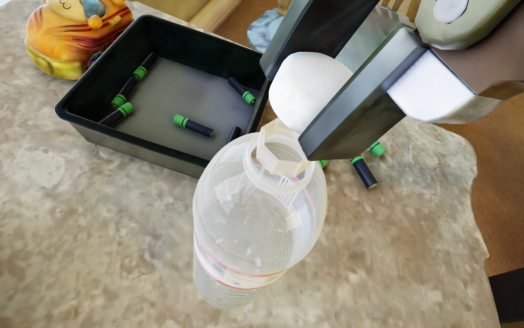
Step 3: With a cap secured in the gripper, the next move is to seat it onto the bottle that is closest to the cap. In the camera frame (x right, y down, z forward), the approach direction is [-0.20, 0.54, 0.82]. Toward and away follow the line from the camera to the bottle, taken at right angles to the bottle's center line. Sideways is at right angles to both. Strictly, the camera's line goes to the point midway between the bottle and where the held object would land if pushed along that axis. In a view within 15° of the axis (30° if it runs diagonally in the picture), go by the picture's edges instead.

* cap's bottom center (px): [309, 106]
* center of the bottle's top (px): [288, 140]
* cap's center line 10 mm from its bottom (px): [325, 81]
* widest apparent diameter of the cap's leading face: 88 px
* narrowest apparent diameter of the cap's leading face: 54 px
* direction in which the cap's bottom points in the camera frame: [-0.32, 0.54, 0.78]
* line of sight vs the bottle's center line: 41°
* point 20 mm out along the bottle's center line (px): [306, 100]
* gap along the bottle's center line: 17.6 mm
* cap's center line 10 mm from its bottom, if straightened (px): [321, 81]
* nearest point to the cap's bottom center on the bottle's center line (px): [304, 106]
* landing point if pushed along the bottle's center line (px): [293, 140]
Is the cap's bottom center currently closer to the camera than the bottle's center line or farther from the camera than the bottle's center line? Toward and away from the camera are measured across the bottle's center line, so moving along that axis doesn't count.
farther
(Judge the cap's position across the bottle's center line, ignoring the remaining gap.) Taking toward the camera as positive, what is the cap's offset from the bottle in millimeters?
-1.0 mm
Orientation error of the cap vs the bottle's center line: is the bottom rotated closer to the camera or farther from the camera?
closer
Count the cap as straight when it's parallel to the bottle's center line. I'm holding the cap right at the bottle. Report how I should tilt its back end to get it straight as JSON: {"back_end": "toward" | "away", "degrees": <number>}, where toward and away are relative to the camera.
{"back_end": "toward", "degrees": 4}
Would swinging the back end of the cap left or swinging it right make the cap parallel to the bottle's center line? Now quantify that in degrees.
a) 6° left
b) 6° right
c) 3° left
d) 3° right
a
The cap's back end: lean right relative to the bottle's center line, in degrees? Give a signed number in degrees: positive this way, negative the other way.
6
